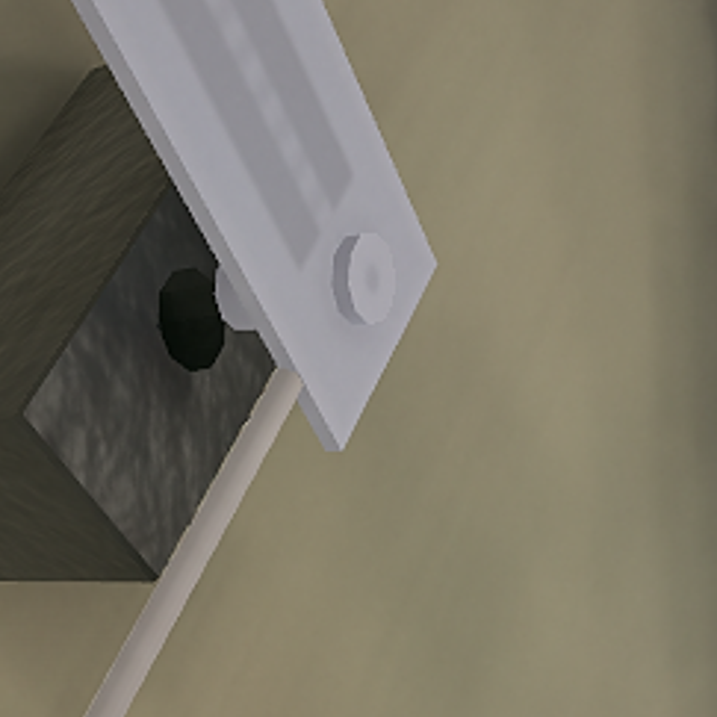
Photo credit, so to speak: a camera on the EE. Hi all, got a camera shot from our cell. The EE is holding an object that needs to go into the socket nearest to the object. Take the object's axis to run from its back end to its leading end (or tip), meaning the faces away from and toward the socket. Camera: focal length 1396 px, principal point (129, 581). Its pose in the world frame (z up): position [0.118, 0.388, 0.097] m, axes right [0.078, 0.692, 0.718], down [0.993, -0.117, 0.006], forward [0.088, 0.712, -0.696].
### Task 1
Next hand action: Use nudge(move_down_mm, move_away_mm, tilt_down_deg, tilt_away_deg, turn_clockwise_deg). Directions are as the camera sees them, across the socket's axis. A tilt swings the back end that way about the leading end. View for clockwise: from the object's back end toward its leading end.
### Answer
nudge(1.6, -2.3, -4, -3, 0)
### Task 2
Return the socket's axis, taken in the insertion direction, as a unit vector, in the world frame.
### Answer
[0.00, 0.00, -1.00]
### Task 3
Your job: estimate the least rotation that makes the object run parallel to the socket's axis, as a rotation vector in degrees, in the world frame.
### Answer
[4, -4, 0]
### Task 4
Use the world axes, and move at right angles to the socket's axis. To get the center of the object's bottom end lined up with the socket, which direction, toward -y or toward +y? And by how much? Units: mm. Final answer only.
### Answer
-y, 2.0 mm
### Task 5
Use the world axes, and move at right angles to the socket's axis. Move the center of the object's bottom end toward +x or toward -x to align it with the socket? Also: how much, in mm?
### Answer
+x, 1.9 mm
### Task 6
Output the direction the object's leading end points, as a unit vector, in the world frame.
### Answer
[-0.06, -0.06, -1.00]
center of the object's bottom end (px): (238, 290)
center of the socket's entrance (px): (192, 319)
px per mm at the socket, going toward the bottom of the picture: 13.0
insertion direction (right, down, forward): [-0.72, -0.01, 0.70]
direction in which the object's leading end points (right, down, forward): [-0.76, -0.06, 0.64]
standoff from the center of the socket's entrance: 3.1 mm
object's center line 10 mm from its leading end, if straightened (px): (344, 271)
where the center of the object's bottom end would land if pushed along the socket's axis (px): (207, 295)
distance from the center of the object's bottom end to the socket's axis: 2.8 mm
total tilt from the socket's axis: 5°
